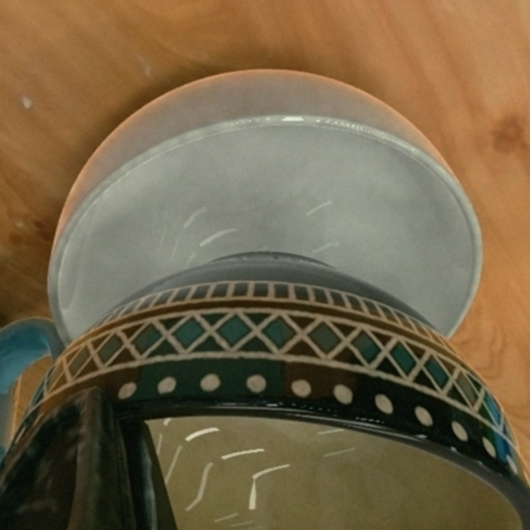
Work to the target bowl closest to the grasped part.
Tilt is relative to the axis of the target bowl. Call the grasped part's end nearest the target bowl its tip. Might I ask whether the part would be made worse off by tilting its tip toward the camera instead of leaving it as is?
Yes
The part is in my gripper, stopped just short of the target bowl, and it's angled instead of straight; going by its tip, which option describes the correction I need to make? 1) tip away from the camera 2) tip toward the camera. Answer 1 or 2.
1
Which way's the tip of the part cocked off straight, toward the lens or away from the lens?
Toward
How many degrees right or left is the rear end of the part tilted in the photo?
10° left.
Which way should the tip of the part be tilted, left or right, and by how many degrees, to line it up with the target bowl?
Left, 10 degrees
